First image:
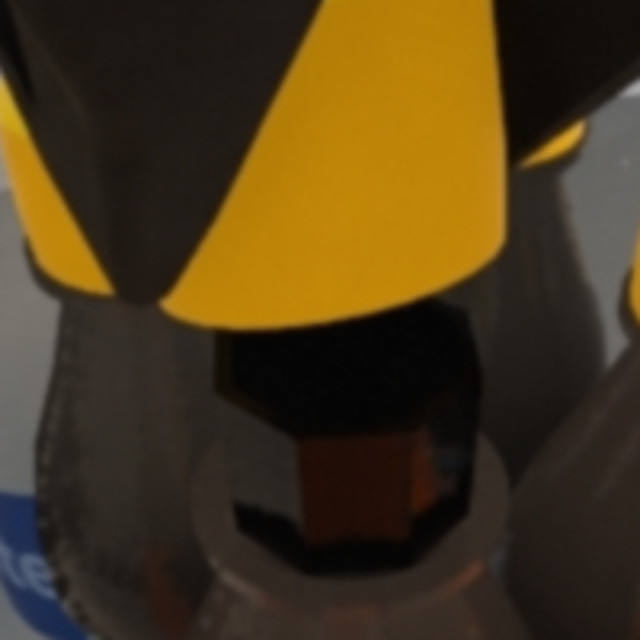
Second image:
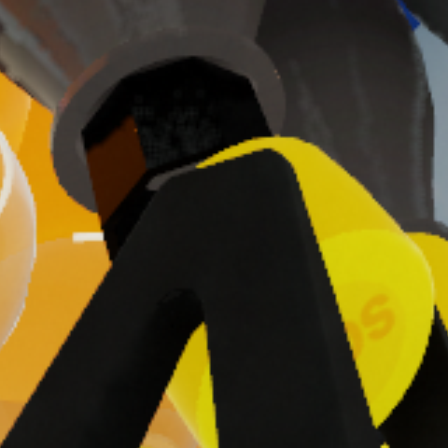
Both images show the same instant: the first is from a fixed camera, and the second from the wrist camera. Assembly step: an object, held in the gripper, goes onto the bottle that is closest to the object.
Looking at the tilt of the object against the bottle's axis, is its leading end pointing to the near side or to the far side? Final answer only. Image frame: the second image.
Far side

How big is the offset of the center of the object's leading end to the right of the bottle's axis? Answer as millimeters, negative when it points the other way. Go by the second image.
+3.3

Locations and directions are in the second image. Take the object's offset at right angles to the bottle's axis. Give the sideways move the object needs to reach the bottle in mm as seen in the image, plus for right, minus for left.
-3.3 mm

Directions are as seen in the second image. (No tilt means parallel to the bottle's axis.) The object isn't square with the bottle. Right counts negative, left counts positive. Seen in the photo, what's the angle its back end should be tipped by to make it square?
14.1°

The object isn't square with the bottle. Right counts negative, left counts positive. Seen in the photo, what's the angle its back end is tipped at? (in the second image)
-14.1°
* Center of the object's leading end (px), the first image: [329, 257]
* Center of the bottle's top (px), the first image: [344, 351]
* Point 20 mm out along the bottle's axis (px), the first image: [335, 88]
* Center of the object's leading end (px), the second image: [240, 250]
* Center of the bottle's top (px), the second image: [200, 221]
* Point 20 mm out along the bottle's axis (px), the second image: [246, 373]
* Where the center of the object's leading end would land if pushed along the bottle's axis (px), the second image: [226, 207]
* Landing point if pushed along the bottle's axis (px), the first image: [332, 328]

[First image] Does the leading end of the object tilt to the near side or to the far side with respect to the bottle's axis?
Near side

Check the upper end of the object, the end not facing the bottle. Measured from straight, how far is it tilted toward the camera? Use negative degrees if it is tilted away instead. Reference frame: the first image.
-13.4°

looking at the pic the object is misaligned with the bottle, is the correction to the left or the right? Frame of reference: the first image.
to the right

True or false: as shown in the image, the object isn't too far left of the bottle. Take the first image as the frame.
False
